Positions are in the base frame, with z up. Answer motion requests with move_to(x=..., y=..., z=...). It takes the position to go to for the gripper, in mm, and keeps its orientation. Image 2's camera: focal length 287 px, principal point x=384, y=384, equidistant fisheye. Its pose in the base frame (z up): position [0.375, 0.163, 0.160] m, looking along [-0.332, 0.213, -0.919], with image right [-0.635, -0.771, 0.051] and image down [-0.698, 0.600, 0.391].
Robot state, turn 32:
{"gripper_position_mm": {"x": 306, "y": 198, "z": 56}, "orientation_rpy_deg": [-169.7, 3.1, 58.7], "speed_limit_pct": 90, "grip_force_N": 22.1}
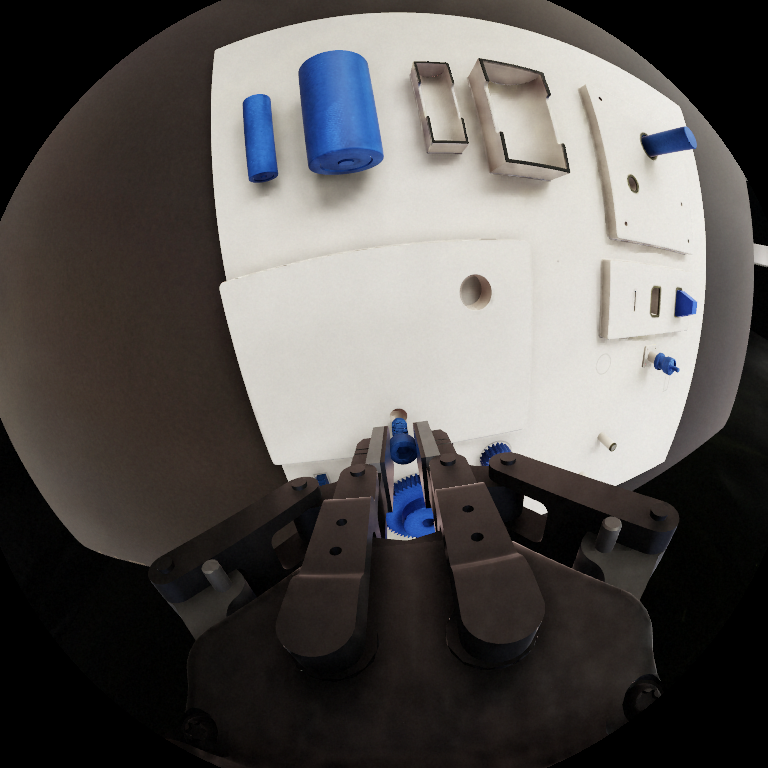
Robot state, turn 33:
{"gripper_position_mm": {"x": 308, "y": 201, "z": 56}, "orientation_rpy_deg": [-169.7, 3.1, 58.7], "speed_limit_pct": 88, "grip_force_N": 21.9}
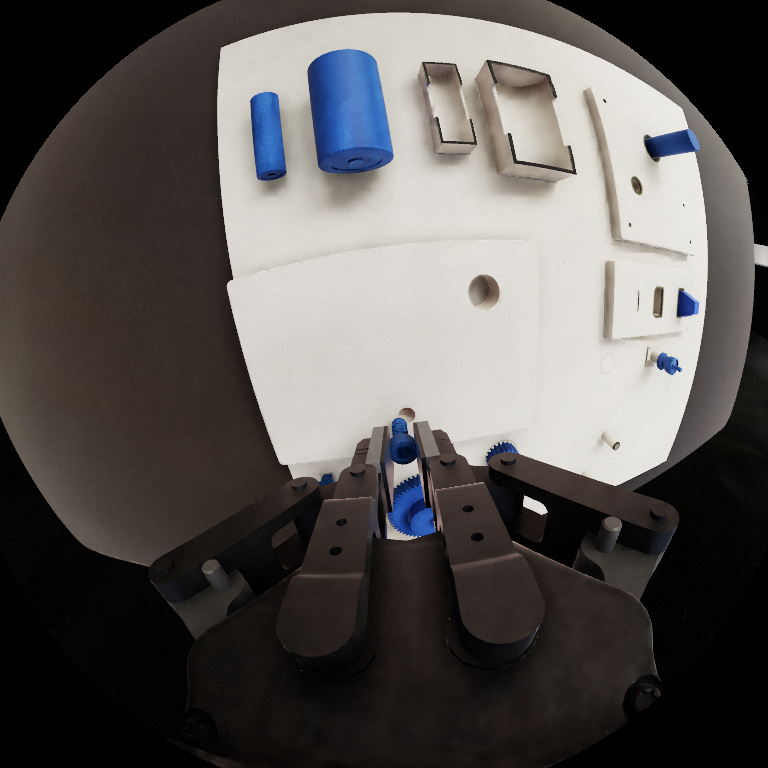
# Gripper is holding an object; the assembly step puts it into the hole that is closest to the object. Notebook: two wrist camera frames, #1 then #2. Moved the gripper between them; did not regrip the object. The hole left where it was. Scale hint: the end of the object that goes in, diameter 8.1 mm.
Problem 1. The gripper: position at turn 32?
{"x": 306, "y": 198, "z": 56}
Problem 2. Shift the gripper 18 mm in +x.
move_to(x=326, y=201, z=56)
